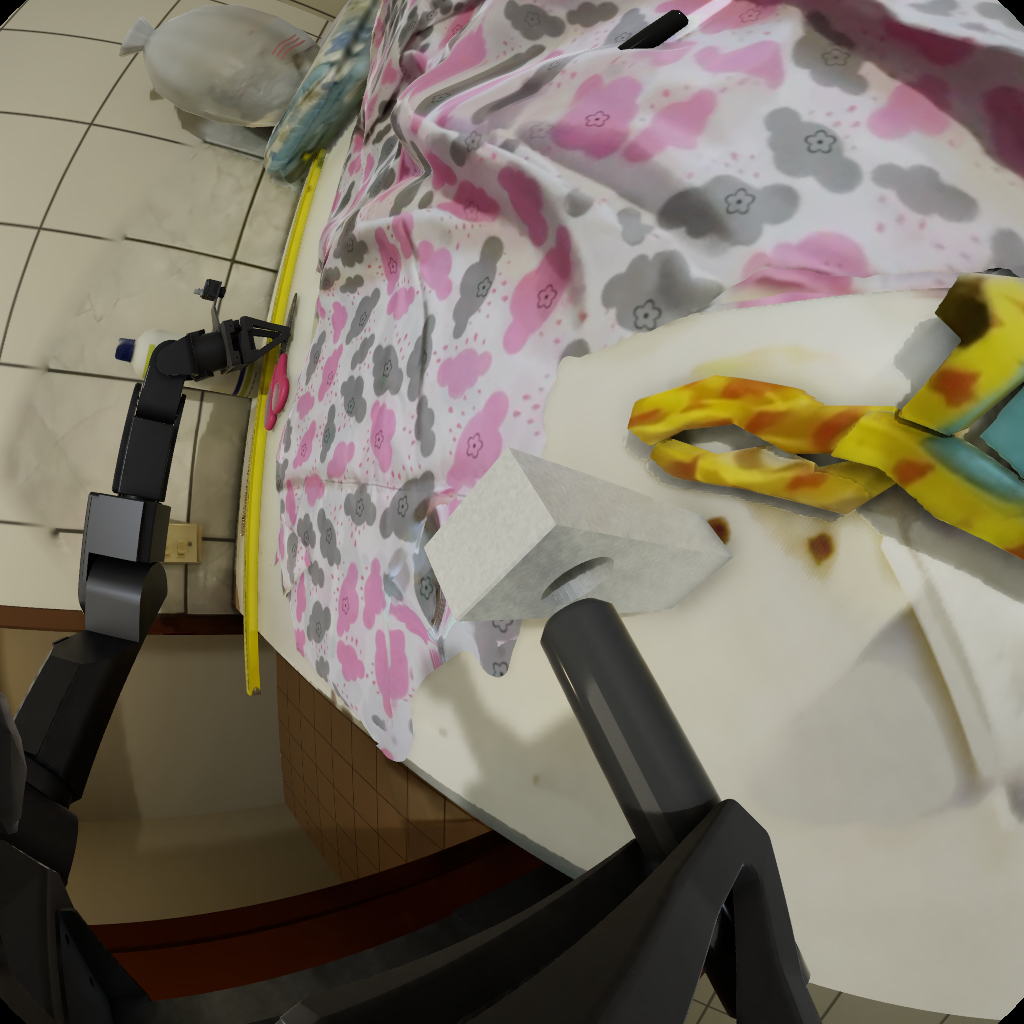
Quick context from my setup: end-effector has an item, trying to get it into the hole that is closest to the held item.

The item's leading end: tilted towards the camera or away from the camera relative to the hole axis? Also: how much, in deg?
3° away

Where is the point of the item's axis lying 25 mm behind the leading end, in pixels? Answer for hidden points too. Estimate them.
(621, 708)

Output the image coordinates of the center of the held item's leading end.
(572, 615)

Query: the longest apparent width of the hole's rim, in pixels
83

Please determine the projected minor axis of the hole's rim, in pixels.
29

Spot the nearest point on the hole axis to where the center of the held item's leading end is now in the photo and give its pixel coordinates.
(592, 608)

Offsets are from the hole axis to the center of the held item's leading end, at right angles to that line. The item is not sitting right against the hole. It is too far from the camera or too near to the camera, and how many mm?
Too near to the camera, by 3.6 mm.

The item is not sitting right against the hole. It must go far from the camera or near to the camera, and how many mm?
Far from the camera, by 3.6 mm.

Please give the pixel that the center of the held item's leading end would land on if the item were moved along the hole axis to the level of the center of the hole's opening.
(557, 589)

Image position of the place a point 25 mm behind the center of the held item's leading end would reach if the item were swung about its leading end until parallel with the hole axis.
(624, 707)

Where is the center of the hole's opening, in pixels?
(577, 582)

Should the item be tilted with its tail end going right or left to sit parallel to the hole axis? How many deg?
2° right

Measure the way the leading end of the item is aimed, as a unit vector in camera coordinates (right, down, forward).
[-0.38, -0.73, 0.56]

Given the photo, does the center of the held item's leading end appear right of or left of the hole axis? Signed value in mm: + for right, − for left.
-5.1

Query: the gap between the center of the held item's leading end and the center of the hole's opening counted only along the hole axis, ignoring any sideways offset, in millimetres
7.6
